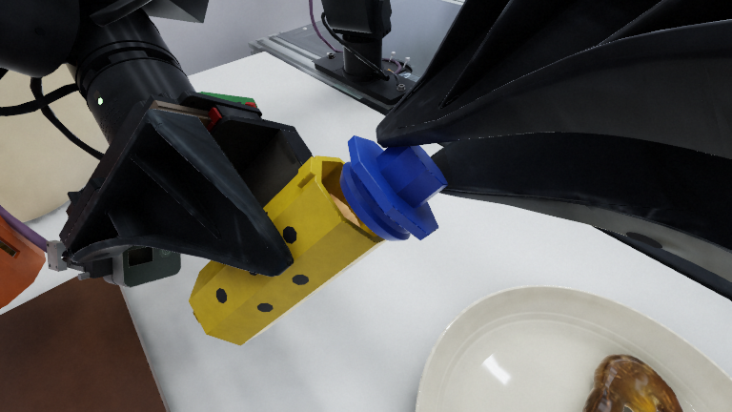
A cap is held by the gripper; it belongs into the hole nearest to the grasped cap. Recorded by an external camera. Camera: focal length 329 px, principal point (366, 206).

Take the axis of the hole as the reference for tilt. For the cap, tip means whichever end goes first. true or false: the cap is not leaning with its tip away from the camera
true
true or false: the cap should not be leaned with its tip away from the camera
false
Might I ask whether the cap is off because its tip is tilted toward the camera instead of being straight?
Yes
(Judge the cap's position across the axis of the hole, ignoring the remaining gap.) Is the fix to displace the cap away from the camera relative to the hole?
Yes
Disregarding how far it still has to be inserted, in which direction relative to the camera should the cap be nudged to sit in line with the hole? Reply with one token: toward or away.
away
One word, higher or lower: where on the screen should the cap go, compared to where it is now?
higher
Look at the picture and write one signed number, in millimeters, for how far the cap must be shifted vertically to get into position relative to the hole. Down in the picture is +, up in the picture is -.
-6.8 mm
